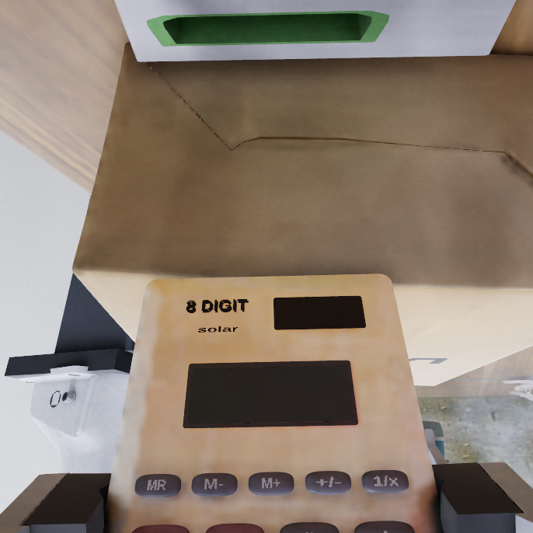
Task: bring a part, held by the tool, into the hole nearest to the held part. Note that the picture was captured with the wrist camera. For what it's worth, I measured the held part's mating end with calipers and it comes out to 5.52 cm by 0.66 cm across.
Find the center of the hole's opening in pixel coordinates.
(266, 29)
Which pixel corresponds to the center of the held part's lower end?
(268, 280)
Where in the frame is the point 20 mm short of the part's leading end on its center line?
(269, 363)
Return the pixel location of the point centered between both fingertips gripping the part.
(272, 501)
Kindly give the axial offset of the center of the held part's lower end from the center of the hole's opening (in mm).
71
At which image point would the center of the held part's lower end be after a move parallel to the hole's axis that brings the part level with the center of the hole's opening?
(272, 58)
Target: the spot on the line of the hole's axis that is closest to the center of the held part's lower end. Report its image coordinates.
(259, 262)
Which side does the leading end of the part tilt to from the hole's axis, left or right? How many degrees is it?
1.8 degrees left
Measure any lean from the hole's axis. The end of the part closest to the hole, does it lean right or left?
It leans left.
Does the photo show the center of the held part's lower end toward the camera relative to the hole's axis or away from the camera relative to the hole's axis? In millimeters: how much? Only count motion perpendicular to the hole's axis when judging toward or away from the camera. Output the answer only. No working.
10 mm away
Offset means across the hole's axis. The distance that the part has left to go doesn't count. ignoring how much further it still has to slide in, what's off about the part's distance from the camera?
it's too far
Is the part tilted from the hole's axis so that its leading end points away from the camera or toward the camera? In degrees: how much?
11.5 degrees away
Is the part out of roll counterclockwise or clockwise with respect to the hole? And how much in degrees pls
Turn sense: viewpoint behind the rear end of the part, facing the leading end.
0.9 degrees clockwise
